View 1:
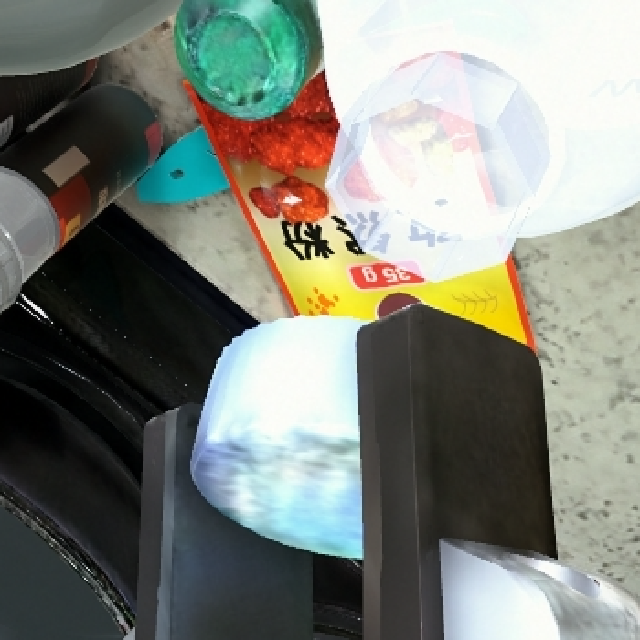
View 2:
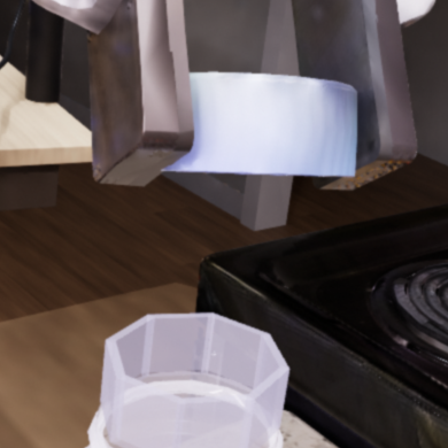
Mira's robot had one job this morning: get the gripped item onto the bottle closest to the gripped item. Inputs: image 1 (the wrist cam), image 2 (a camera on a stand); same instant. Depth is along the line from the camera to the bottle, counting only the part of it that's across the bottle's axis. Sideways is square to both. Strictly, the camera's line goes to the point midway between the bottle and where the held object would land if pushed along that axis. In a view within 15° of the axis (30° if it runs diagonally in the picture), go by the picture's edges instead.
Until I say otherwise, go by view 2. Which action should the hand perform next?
Swing the gripped item's tail end 6 deg right and 19 deg towards the camera, pivoting on its leading end. Shift the gripped item 4 mm left and 14 mm towards the camera. Then guide it straight on.
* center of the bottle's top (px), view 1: (425, 191)
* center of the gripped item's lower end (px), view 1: (352, 396)
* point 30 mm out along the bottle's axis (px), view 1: (341, 326)
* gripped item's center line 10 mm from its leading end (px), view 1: (337, 469)
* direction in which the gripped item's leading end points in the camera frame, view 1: [0.17, -0.82, 0.54]
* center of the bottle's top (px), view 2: (197, 354)
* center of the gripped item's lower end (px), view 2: (248, 173)
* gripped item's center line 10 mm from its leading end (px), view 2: (250, 109)
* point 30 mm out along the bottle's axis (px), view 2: (221, 167)
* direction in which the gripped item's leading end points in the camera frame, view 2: [-0.04, 1.00, 0.04]
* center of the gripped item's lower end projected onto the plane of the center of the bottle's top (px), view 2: (229, 314)
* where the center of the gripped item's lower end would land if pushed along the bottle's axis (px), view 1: (416, 283)
